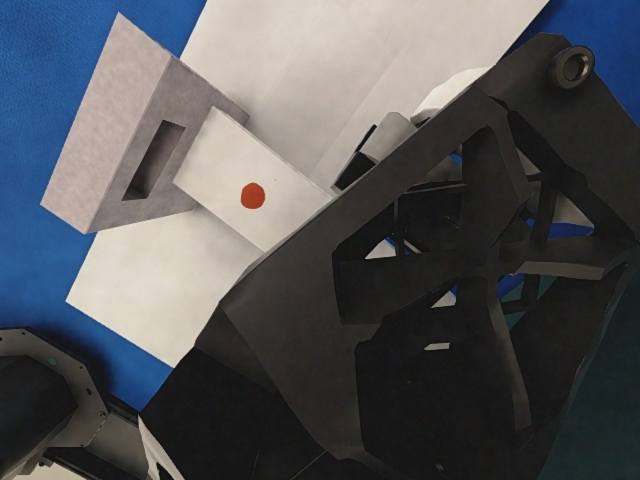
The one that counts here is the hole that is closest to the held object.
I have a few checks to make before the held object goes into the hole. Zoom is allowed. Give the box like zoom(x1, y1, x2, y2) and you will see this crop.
zoom(10, 0, 330, 320)
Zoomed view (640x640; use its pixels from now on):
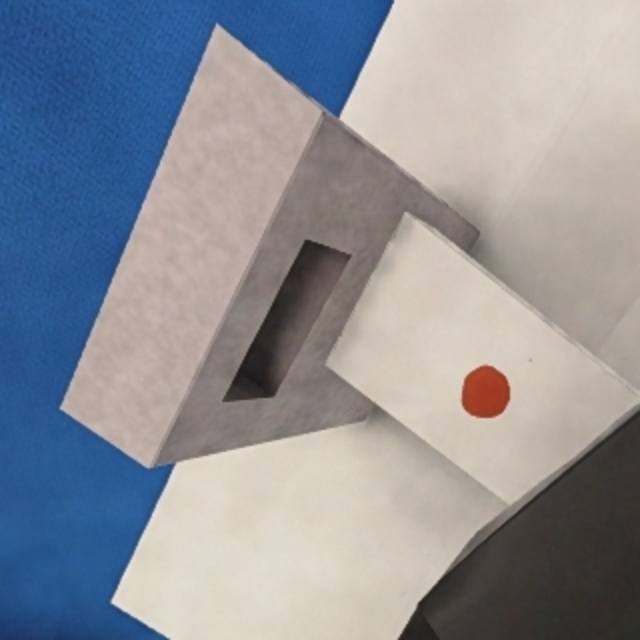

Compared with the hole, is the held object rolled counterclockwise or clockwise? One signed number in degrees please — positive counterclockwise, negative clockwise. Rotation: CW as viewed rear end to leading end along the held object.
1.0

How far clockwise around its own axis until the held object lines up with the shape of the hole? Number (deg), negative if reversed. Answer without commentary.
1.0

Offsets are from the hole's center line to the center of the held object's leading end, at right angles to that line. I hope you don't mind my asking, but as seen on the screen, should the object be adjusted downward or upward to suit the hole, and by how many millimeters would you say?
Downward, 25.8 mm

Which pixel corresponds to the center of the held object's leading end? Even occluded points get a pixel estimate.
(379, 295)

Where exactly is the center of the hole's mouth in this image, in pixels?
(288, 327)

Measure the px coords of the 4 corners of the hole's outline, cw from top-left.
(305, 238), (352, 254), (274, 397), (221, 402)

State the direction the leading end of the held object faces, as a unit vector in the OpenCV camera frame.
[-0.79, -0.61, -0.06]

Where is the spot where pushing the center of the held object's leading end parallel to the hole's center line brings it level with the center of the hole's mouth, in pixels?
(339, 264)

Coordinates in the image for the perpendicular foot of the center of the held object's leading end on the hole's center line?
(329, 358)

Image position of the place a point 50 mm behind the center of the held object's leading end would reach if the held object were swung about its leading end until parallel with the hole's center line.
(505, 394)
